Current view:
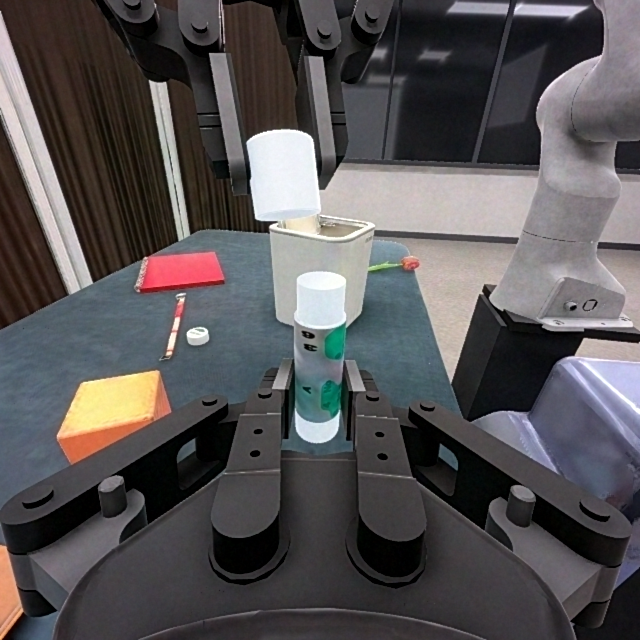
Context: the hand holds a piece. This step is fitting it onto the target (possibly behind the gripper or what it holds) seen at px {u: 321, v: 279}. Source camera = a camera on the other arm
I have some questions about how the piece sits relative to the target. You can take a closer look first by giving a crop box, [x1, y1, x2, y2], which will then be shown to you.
[200, 70, 440, 310]
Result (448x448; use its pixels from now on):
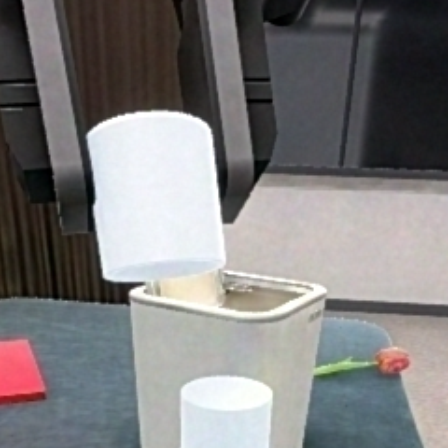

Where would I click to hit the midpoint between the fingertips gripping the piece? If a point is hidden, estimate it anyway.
(148, 176)

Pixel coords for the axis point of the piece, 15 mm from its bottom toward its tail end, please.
(154, 188)

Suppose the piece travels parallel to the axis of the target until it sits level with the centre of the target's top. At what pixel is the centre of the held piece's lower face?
(167, 395)

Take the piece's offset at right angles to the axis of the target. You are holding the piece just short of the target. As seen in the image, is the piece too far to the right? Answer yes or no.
No

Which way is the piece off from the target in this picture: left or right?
left

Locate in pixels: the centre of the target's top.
(226, 391)

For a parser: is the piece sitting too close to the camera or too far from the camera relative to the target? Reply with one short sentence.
It is too close to the camera.

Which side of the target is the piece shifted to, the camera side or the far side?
The camera side, 3 mm.

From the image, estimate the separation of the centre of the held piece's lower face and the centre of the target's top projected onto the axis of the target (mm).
26

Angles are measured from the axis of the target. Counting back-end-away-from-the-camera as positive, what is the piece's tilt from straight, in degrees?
19 degrees

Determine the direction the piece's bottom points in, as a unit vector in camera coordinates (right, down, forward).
[0.12, 0.97, 0.19]

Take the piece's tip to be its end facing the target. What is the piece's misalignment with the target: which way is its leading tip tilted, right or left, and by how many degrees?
Right, 8 degrees

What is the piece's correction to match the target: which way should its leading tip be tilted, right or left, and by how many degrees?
Left, 8 degrees

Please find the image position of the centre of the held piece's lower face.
(165, 271)
